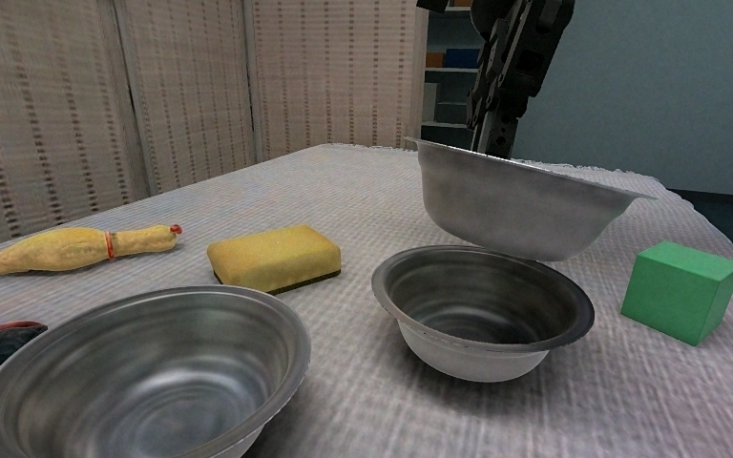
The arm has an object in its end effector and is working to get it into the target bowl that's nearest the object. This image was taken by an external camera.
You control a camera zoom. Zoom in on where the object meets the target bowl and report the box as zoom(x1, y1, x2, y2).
zoom(290, 30, 700, 440)
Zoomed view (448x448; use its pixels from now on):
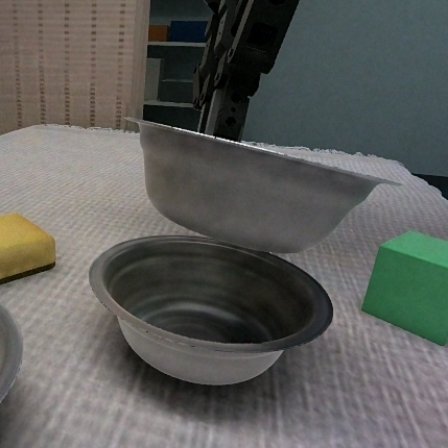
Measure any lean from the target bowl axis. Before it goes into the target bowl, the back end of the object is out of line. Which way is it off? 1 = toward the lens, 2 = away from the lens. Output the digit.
2
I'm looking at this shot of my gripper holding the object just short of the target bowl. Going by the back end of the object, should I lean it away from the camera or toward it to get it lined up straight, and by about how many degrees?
Toward the camera, 11°
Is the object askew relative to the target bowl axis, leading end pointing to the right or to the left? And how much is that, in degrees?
left, 9°
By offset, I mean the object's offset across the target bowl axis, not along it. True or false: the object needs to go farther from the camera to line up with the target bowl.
True
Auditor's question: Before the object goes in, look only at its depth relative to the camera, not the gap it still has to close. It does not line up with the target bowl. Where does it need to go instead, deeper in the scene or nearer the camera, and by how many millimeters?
Deeper in the scene, 7.2 mm
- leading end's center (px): [224, 230]
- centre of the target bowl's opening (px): [204, 280]
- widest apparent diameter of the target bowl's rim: 218 px
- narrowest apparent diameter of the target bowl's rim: 97 px
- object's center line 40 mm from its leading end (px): [248, 157]
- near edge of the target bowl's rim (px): [193, 338]
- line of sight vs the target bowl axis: 63°
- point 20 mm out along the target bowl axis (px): [208, 248]
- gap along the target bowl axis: 34.6 mm
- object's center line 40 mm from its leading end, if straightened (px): [235, 157]
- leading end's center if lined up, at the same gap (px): [212, 224]
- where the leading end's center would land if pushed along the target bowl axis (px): [215, 288]
